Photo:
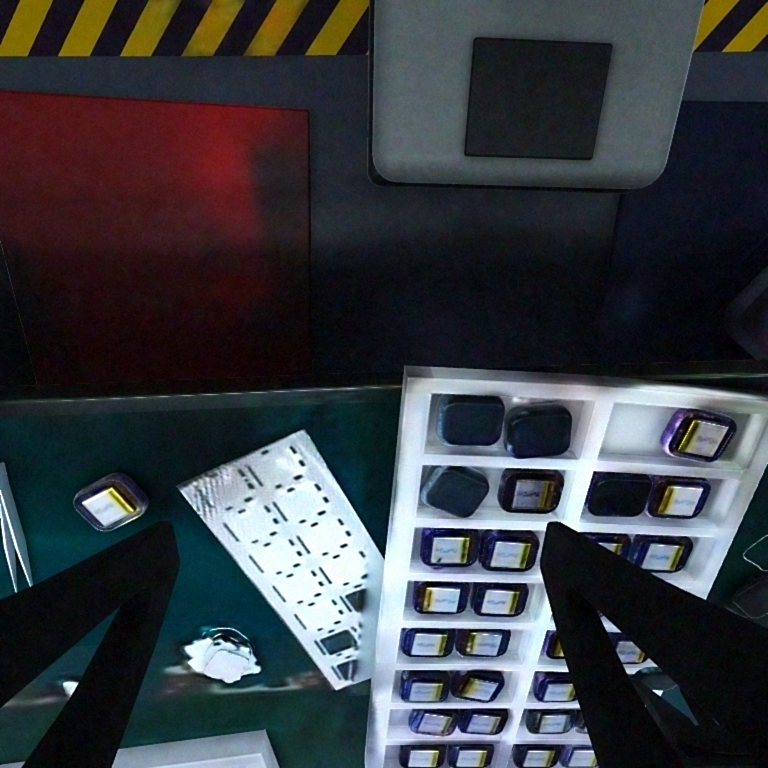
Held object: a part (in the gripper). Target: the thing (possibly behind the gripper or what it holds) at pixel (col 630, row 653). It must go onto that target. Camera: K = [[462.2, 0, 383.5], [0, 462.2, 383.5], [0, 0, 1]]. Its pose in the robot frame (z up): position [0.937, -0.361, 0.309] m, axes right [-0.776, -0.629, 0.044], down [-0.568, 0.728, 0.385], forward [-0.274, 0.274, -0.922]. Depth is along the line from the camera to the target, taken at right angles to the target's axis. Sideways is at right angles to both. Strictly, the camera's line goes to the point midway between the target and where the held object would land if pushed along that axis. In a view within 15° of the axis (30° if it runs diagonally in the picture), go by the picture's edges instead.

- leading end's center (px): [656, 677]
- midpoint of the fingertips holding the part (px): [655, 682]
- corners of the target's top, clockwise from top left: [618, 642], [649, 642], [642, 663], [611, 663]
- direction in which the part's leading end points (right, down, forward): [-0.03, -0.59, 0.80]
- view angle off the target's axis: 58 deg
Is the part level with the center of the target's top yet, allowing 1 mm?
no
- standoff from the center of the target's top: 27.4 mm
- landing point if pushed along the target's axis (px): [638, 647]
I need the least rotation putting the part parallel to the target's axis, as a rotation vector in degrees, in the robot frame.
[11, 8, 0]
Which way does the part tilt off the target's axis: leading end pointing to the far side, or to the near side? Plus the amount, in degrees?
11 deg to the near side
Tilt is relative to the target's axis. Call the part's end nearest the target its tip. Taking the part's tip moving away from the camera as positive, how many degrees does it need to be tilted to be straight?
11°
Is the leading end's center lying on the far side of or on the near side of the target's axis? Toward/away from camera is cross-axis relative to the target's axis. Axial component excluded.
near side
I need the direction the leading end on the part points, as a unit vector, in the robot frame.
[0.14, -0.19, -0.97]
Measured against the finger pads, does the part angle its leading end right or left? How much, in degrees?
Hard to tell from this view: somewhere between 16 deg left and 33 deg right. A closer look or another angle would help.
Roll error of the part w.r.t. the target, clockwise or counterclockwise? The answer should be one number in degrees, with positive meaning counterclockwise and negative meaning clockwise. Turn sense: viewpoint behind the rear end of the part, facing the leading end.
-8
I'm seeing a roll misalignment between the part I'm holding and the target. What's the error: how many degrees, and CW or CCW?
8° CW
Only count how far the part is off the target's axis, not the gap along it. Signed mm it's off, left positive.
-8.5 mm
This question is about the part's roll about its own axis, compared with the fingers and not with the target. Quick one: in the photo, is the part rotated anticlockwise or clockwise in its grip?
It's rotated clockwise in its grip.
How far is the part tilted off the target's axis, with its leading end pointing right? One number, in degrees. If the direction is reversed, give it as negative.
8
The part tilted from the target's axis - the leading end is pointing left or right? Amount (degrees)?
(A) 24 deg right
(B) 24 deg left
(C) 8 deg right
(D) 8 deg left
C
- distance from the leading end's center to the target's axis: 8.9 mm
